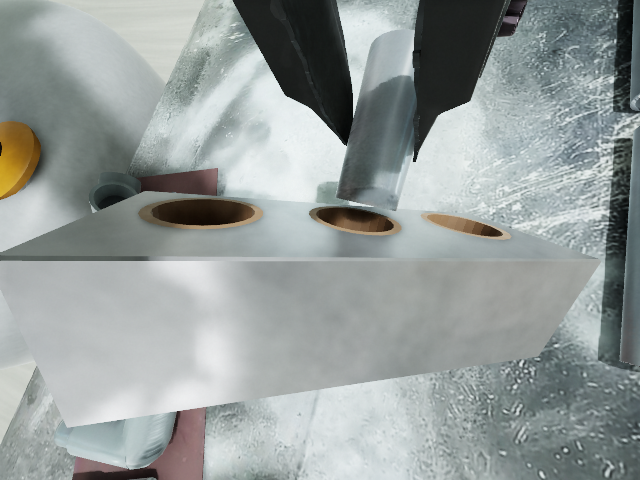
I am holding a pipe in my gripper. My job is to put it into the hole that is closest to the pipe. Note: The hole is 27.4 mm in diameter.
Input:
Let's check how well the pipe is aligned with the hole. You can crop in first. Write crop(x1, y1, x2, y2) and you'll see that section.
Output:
crop(250, 0, 600, 350)
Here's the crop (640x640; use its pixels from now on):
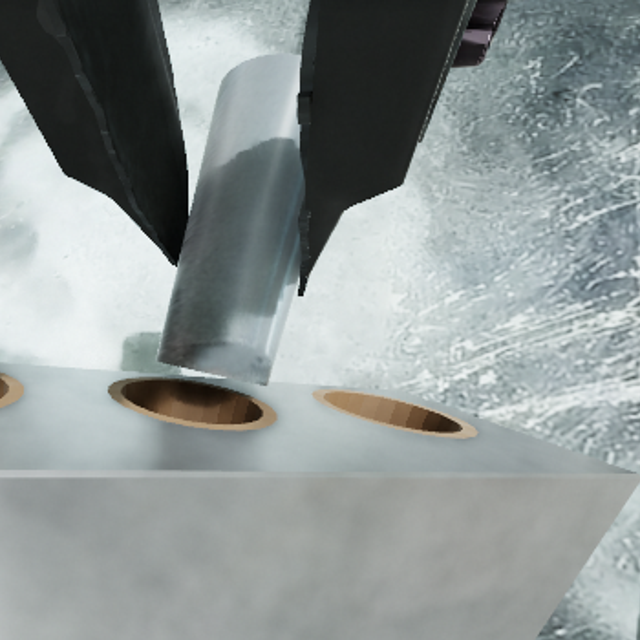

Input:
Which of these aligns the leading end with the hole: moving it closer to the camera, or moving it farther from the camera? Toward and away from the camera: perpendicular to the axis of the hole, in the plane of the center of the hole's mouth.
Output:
Closer

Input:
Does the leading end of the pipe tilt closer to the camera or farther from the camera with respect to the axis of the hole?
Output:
Closer

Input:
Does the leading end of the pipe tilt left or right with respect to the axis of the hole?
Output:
Left

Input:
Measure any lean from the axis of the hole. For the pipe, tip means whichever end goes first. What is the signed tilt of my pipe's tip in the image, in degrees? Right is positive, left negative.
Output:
-3°

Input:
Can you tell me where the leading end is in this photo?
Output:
(210, 373)

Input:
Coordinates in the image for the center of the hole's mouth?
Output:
(191, 399)

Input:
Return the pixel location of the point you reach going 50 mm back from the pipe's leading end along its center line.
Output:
(276, 119)

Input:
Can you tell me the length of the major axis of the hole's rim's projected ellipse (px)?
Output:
144 px

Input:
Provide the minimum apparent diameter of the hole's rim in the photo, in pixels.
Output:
38 px

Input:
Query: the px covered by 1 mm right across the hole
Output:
5.2

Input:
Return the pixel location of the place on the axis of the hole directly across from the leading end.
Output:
(193, 384)

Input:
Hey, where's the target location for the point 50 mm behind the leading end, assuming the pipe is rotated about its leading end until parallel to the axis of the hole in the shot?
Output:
(267, 93)
